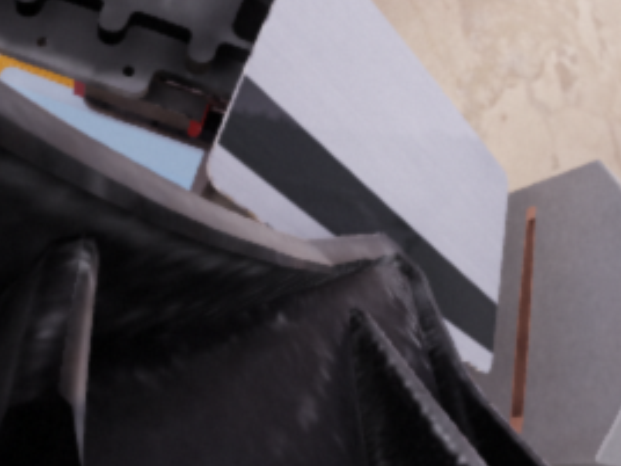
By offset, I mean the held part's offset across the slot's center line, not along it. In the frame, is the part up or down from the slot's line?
It's up from the line in the frame.
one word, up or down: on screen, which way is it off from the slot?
up
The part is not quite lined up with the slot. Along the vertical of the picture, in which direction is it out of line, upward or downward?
Upward
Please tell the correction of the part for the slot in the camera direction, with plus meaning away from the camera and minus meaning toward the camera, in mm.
+1.9 mm
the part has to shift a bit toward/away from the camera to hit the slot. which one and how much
away, 1.9 mm
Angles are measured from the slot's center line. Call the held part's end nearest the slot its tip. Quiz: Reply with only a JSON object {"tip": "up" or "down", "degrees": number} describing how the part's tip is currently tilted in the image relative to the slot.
{"tip": "down", "degrees": 8}
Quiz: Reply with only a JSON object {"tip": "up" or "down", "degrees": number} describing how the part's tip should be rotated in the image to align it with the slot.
{"tip": "up", "degrees": 8}
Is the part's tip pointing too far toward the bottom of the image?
Yes
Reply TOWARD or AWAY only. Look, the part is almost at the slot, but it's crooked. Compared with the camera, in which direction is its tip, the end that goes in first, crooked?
AWAY
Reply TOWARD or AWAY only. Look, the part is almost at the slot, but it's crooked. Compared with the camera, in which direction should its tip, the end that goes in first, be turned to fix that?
TOWARD
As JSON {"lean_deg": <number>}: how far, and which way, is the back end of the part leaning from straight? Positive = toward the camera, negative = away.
{"lean_deg": 12}
